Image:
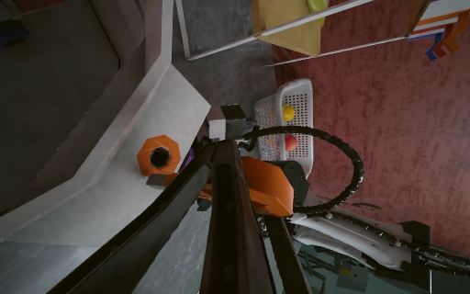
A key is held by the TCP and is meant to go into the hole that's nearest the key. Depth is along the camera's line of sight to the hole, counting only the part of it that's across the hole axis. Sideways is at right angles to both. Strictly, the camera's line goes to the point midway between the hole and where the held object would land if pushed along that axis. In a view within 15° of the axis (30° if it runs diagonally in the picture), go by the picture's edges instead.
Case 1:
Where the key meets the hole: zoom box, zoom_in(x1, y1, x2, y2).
zoom_in(80, 120, 190, 230)
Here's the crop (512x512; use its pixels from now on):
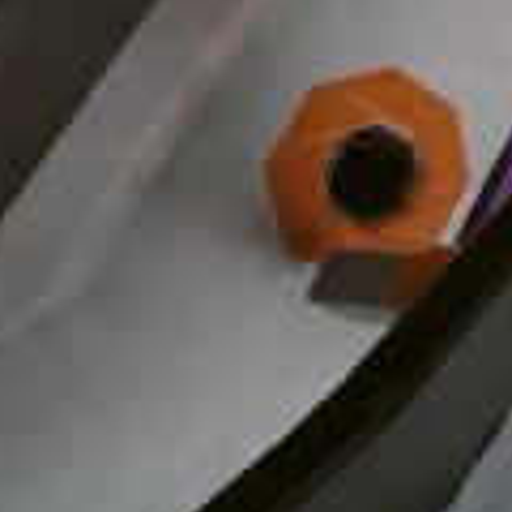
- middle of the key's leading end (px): [329, 284]
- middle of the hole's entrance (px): [377, 174]
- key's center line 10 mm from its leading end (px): [373, 288]
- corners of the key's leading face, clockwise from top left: [321, 253], [358, 271], [337, 315], [299, 297]
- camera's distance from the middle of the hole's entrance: 14.1 cm
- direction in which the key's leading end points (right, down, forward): [-0.85, 0.05, 0.52]
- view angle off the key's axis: 34 degrees
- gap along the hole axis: 5.2 mm
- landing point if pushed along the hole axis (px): [313, 276]
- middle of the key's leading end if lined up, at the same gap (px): [395, 179]

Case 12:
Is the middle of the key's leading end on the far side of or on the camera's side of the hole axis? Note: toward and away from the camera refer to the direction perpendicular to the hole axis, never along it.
camera's side

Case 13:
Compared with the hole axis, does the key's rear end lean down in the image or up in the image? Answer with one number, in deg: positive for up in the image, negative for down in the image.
+10

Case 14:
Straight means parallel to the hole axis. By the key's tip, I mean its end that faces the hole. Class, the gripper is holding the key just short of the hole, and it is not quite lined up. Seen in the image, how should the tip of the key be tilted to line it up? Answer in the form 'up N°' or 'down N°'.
up 10°

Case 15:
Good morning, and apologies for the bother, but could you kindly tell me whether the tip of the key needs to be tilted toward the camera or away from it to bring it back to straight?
Away

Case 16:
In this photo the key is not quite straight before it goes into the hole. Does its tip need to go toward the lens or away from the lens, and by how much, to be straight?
Away from the lens, 3°
